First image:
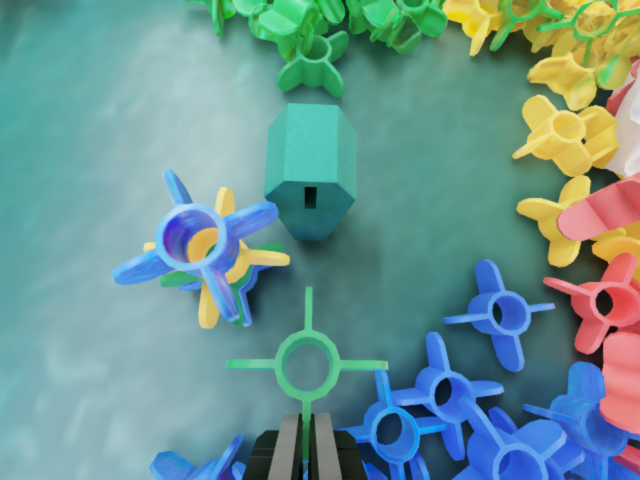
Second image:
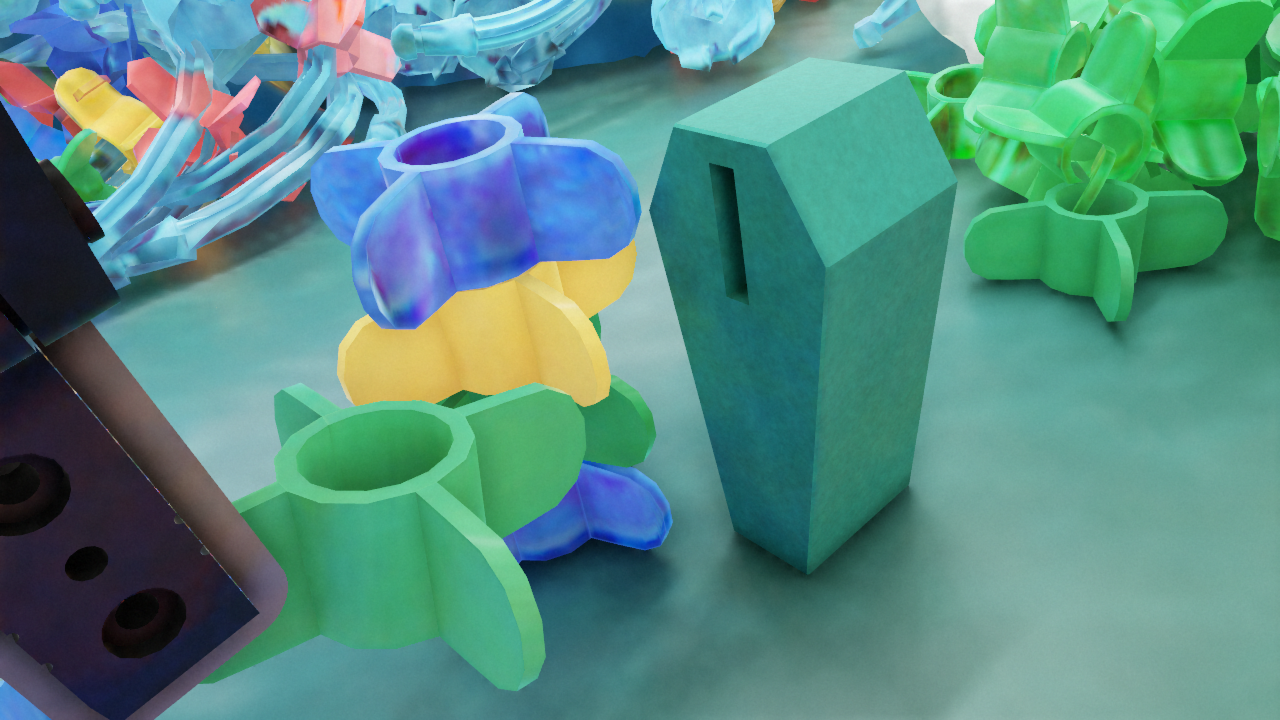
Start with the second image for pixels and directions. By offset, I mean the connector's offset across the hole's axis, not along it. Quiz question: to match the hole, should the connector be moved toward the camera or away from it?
Toward it
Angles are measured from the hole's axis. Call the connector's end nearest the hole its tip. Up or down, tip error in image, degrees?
Down 8°
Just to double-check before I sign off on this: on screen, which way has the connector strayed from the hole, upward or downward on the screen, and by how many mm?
Downward, 11 mm
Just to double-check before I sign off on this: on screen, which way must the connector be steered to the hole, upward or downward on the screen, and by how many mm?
Upward, 11 mm
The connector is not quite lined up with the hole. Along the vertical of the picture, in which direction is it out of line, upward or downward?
Downward
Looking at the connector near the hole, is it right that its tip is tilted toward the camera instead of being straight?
No
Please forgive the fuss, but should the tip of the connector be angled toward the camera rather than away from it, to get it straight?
Yes
